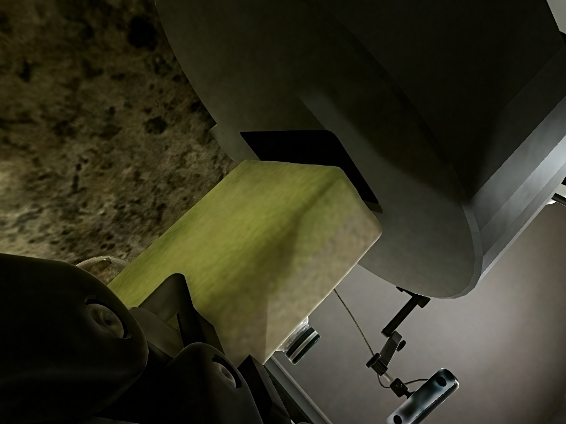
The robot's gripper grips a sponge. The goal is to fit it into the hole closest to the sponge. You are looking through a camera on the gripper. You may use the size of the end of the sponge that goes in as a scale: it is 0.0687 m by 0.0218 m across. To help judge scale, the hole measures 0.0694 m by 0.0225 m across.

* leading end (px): (300,184)
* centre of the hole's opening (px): (292,159)
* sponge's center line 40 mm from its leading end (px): (208,274)
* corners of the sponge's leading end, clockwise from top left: (246,156), (343,162), (388,228), (278,195)
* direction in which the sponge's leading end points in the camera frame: [0.70, -0.69, 0.20]
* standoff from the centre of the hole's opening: 3.0 mm
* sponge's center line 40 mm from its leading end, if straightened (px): (207,272)
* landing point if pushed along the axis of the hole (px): (307,177)
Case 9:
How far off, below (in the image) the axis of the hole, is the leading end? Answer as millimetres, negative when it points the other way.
7.6
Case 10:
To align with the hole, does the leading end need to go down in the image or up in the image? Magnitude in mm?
up, 7.6 mm
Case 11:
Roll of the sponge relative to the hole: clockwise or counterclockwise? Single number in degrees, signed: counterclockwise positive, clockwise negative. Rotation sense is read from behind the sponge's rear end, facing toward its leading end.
1
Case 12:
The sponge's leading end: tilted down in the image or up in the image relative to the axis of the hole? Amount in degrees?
up, 1°
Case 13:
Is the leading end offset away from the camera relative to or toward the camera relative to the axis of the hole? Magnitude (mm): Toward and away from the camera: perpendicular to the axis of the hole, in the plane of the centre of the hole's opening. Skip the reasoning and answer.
away, 1.7 mm
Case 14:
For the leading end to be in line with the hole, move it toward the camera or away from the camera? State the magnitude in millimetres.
toward, 1.7 mm
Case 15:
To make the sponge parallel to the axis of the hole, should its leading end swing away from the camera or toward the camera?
toward
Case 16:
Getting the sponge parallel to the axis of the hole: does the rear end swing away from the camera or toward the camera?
away
